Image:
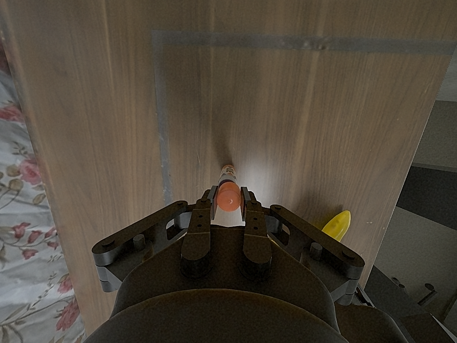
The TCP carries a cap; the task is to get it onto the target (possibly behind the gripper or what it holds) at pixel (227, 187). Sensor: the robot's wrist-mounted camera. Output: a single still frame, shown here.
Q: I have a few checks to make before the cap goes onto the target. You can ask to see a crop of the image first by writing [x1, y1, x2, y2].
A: [190, 140, 290, 240]
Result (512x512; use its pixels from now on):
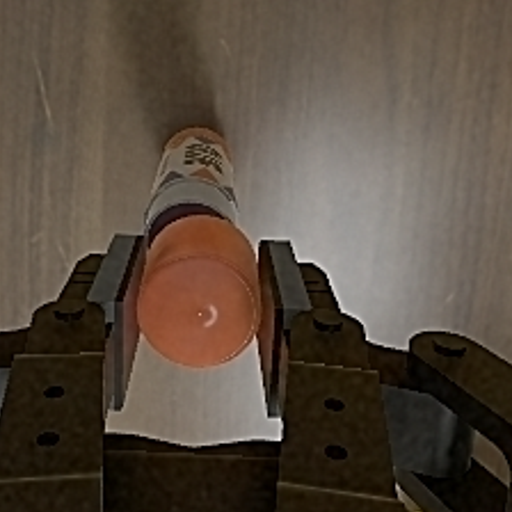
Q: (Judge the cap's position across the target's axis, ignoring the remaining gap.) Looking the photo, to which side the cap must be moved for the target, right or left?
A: Left
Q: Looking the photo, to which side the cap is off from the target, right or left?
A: Right
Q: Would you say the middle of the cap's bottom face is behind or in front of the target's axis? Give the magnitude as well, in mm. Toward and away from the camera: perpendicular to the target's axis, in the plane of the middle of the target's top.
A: 2.0 mm behind
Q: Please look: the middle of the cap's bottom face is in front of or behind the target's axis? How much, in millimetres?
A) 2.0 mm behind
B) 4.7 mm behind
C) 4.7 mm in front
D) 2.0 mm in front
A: A
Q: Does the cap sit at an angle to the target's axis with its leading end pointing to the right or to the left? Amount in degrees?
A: 1° right
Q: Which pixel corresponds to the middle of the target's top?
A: (190, 245)
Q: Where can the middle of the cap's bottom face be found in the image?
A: (201, 268)
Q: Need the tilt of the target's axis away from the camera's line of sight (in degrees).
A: 20
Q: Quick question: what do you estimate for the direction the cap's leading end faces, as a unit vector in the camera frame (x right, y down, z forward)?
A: [0.03, -0.23, 0.97]
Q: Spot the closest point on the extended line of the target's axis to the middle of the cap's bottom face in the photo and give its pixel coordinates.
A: (188, 260)
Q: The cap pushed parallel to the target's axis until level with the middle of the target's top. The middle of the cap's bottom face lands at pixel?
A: (202, 253)
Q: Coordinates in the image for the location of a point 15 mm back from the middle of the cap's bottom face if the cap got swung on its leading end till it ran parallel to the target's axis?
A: (200, 294)
